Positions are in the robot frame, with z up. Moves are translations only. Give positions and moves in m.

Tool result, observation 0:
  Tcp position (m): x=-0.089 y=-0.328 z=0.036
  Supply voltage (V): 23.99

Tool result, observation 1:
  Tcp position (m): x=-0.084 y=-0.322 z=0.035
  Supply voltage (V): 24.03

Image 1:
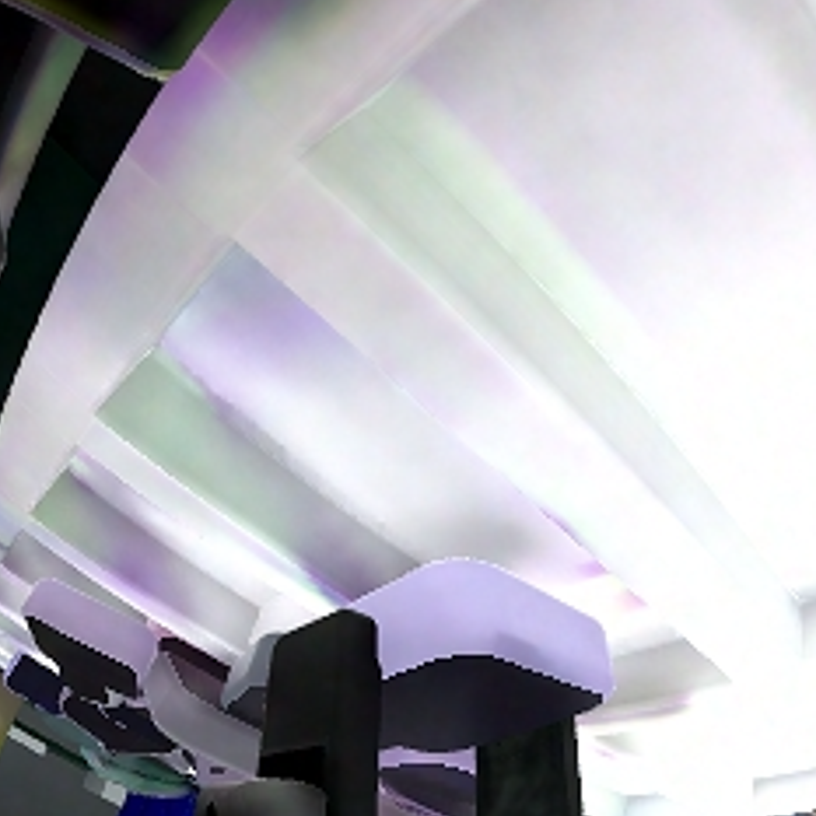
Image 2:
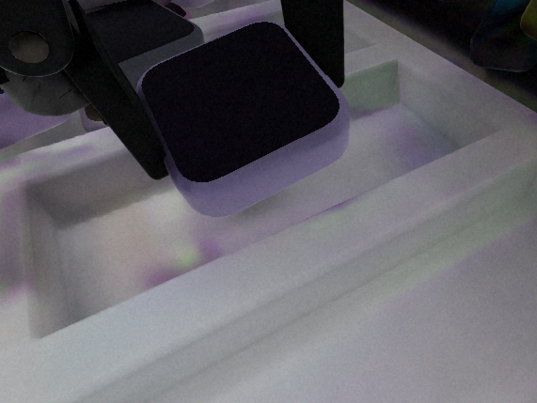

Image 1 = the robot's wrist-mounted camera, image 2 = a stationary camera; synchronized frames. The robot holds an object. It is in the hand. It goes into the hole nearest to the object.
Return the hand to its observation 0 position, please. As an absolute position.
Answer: x=-0.089 y=-0.328 z=0.036
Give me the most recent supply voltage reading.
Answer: 24.03 V
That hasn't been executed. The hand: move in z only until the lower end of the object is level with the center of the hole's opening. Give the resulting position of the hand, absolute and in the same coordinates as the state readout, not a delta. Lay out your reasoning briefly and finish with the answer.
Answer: Now at x=-0.084 y=-0.322 z=0.035
Move by x=0.000 y=0.000 z=-0.008
x: -0.084 + 0.000 = -0.084
y: -0.322 + 0.000 = -0.322
z: 0.035 - 0.008 = 0.027
Answer: x=-0.084 y=-0.322 z=0.027
